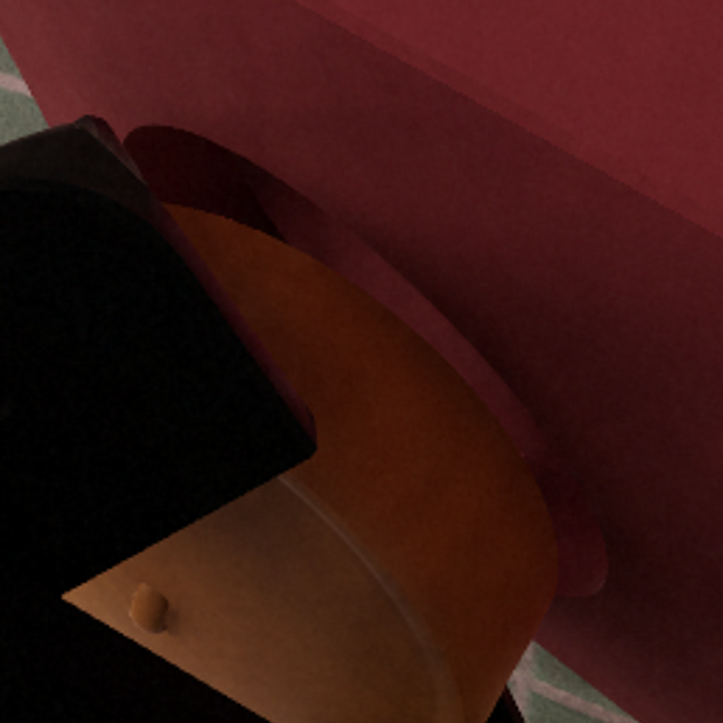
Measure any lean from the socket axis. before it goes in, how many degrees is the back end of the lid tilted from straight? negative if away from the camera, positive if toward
+16.2°

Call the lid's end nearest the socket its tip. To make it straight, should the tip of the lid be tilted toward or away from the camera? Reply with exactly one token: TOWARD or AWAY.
TOWARD

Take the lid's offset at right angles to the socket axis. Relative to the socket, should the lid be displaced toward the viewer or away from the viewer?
Away from the viewer

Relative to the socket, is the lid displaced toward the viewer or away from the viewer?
Toward the viewer

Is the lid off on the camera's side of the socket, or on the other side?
the camera's side

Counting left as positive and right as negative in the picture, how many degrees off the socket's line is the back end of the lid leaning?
-5.6°

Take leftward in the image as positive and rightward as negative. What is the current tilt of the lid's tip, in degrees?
5.6°

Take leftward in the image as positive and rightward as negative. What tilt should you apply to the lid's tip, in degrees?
-5.6°
